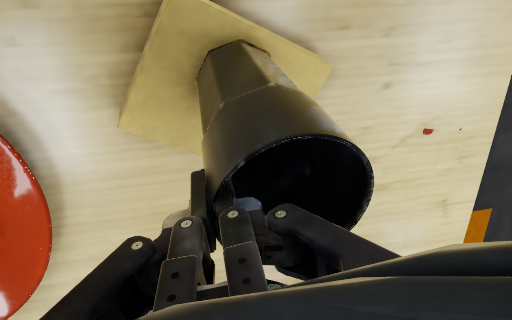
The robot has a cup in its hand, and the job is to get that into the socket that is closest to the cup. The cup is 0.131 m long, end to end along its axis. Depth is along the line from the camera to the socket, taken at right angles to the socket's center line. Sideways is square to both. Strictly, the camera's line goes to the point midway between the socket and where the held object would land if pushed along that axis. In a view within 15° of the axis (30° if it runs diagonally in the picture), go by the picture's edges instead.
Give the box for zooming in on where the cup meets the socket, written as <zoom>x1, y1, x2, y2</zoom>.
<zoom>40, 20, 320, 300</zoom>
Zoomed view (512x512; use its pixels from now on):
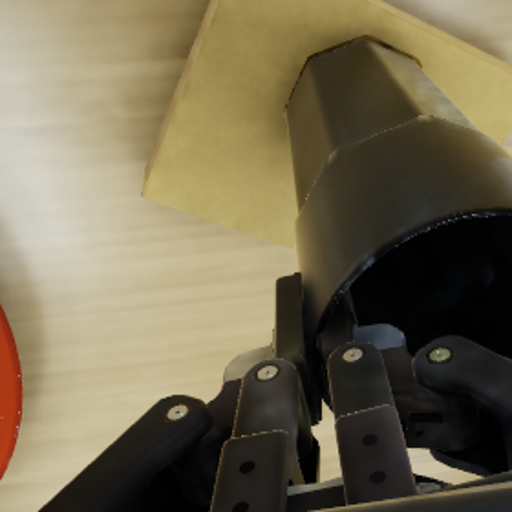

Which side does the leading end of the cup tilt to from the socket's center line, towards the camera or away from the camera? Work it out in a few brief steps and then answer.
If it were straight, the cup would be seen about 20° from end-on
It's seen about 28° from end-on
Its tail end leans 28 - 20 = 8° away from the camera, so its leading end points towards the camera
Answer: Towards

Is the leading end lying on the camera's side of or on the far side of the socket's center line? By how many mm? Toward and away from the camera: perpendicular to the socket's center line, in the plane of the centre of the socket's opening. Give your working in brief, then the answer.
Leading end at [357, 108], socket at [361, 112]
Gap along the axis ≈ 4.3 mm
Pushed straight in, it lands at [355, 104]
Its miss has a component of 10.0 px towards the camera
Scale that way ≈ 2.49 px/mm
Offset = 10.0 / 2.49 = 4.0 mm
Answer: 4.0 mm to the camera's side
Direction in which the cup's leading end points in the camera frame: [-0.24, -0.58, 0.78]
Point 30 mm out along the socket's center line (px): [377, 139]
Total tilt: 8 degrees
